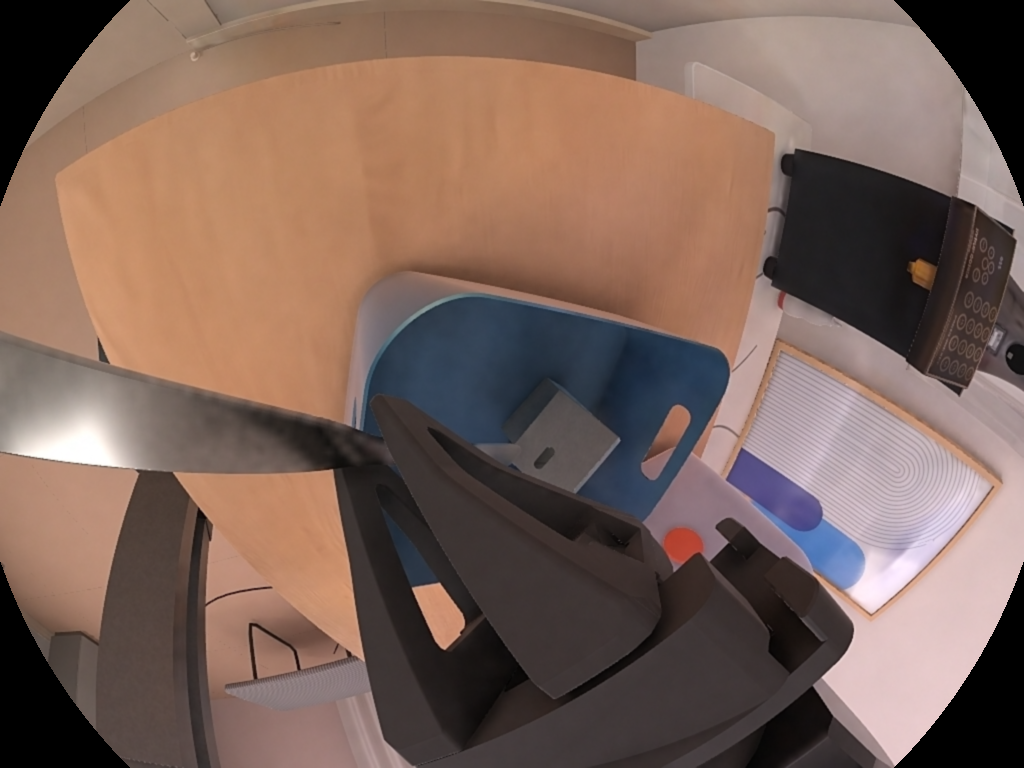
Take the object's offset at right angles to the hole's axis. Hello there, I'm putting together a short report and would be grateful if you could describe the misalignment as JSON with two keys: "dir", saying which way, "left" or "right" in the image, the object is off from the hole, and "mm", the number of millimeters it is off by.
{"dir": "left", "mm": 8.3}
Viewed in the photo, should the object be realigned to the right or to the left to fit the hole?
Right
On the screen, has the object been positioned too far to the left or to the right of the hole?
It has been positioned too far to the left.
